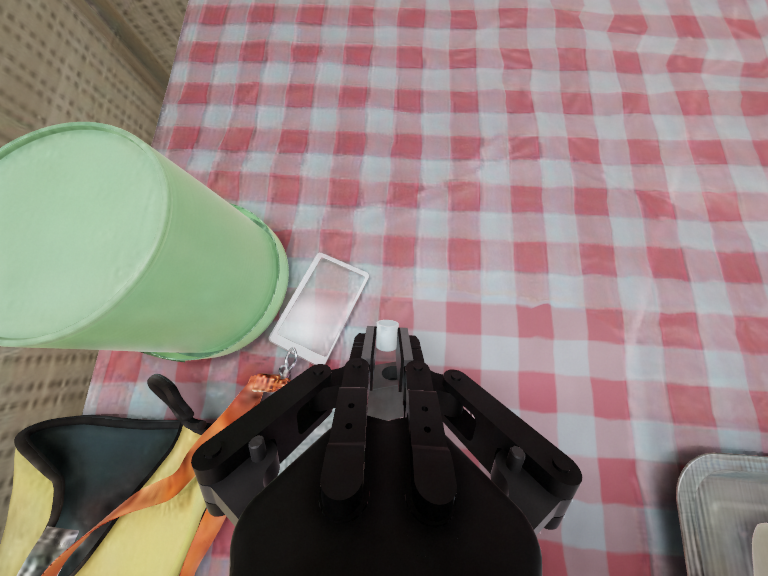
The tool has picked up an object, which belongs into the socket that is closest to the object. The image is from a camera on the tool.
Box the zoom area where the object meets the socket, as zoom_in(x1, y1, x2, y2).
zoom_in(340, 300, 440, 400)
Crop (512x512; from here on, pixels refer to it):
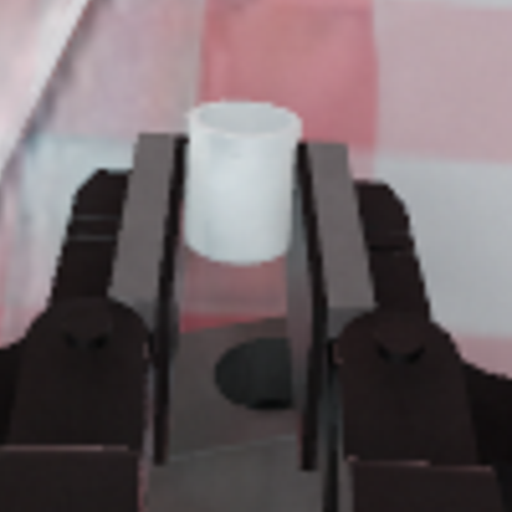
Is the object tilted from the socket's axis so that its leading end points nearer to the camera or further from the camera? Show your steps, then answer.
If it were straight, the object would be seen about 58° from end-on
It's seen about 66° from end-on
Its back end leans 66 - 58 = 8° further from the camera, so its leading end points nearer to the camera
=> Nearer
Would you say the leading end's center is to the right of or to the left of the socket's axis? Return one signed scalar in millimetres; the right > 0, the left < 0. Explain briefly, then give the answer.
Leading end at [237, 244], socket at [270, 372]
Gap along the axis ≈ 18.3 mm
Pushed straight in, it lands at [243, 360]
Its miss has a component of 26.8 px to the left
Scale that way ≈ 7.37 px/mm
Offset = 26.8 / 7.37 = 3.6 mm
=> -3.6
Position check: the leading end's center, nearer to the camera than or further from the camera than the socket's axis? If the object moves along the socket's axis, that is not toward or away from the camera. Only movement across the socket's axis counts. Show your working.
Leading end at [237, 244], socket at [270, 372]
Gap along the axis ≈ 18.3 mm
Pushed straight in, it lands at [243, 360]
Its miss has a component of 13.0 px further from the camera
Scale that way ≈ 4.66 px/mm
Offset = 13.0 / 4.66 = 2.8 mm
=> Further
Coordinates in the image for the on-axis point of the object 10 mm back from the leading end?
[241, 172]
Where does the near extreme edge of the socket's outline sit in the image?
[273, 410]
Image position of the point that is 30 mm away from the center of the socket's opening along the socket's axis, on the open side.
[262, 174]
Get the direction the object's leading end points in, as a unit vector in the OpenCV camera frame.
[-0.05, 0.98, 0.19]
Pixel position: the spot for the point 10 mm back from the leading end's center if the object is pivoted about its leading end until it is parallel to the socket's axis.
[234, 176]
